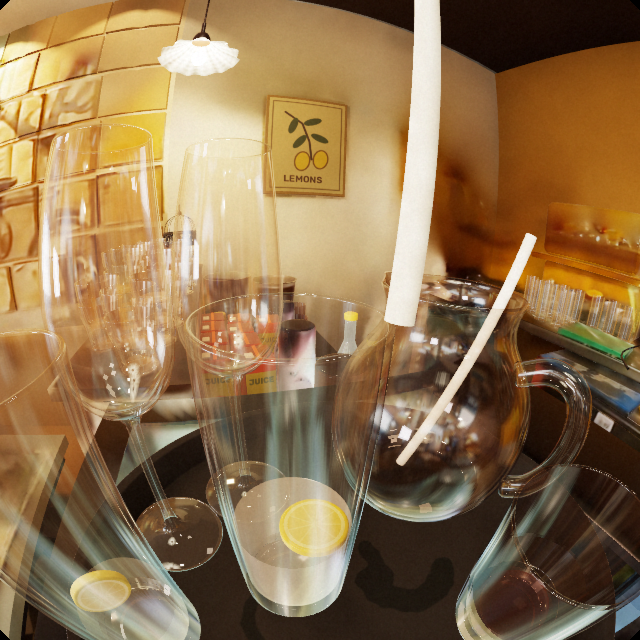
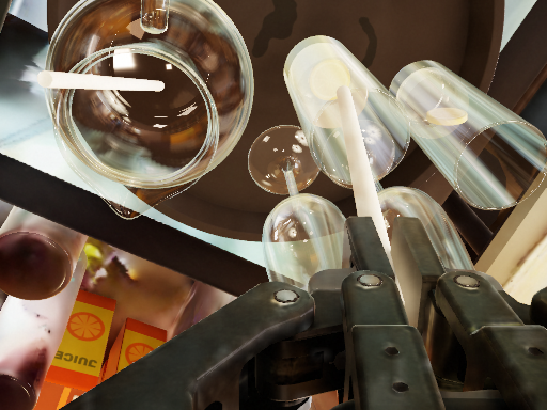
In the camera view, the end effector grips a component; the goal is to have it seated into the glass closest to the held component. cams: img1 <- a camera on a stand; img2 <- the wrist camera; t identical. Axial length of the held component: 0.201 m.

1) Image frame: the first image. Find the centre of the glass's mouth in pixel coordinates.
(289, 317)
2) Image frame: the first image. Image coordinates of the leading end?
(399, 322)
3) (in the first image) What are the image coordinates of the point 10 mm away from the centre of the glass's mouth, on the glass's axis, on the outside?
(289, 282)
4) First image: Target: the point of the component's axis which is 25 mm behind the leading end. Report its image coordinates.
(414, 225)
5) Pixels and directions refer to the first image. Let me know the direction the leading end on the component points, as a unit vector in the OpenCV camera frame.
[-0.13, 0.97, 0.22]
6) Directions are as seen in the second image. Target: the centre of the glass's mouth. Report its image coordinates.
(360, 138)
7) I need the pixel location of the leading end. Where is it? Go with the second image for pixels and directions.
(343, 92)
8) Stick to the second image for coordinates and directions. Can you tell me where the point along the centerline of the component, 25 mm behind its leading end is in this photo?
(346, 105)
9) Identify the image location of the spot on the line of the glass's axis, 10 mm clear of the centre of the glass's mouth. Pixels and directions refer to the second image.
(364, 144)
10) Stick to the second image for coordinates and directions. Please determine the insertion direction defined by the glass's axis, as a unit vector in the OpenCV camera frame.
[-0.10, -0.44, 0.89]
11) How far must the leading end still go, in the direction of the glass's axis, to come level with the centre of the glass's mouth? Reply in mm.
2.9 mm
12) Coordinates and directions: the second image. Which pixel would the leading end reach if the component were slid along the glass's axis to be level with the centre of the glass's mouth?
(342, 91)
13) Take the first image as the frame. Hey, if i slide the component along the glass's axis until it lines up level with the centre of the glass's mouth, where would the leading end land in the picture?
(398, 333)
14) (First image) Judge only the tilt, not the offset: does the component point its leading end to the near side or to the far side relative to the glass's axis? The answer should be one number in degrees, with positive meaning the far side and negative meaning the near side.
-7
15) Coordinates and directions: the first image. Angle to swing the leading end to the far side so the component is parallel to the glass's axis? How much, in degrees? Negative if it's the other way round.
7
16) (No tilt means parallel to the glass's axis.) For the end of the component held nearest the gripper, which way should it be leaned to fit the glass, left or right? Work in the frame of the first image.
left
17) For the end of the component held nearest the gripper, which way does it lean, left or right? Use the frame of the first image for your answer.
right
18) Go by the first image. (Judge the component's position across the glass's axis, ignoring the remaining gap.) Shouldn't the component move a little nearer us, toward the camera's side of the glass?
No
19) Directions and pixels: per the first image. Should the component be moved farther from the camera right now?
Yes
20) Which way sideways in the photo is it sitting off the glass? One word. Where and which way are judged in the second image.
left
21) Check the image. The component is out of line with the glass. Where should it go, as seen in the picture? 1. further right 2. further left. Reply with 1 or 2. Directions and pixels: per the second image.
1
